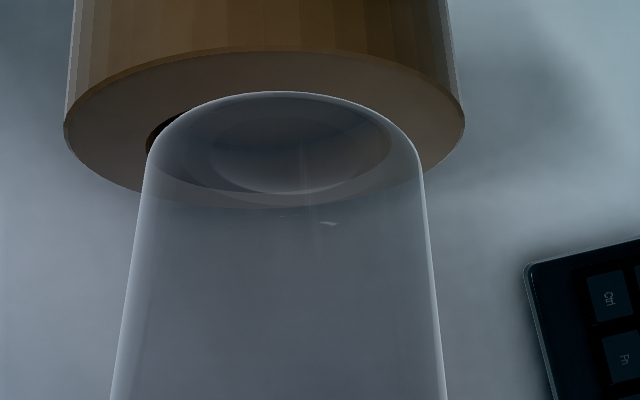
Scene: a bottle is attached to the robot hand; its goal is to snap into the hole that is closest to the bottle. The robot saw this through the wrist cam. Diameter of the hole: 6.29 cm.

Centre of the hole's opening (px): (271, 154)
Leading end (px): (286, 160)
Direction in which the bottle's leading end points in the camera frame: [-0.01, -0.90, 0.44]
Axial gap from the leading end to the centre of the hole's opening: 7.1 mm
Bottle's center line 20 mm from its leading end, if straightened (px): (289, 243)
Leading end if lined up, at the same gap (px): (272, 180)
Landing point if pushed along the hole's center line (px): (285, 133)
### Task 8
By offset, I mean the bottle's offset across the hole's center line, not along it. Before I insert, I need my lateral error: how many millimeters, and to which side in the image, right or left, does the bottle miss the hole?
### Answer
3.6 mm, right
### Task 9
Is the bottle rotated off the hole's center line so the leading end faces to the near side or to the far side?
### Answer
Far side
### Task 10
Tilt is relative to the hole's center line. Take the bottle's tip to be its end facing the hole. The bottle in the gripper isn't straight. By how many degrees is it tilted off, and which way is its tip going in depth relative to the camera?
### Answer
8.2°, tip away from the camera
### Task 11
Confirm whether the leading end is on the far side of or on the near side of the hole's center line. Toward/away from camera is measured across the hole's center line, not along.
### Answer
Near side
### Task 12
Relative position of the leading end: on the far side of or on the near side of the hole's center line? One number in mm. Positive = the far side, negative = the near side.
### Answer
-13.3
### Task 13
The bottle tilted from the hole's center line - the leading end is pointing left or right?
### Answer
Right
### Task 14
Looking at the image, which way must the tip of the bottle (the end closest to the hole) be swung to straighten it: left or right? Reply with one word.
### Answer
left
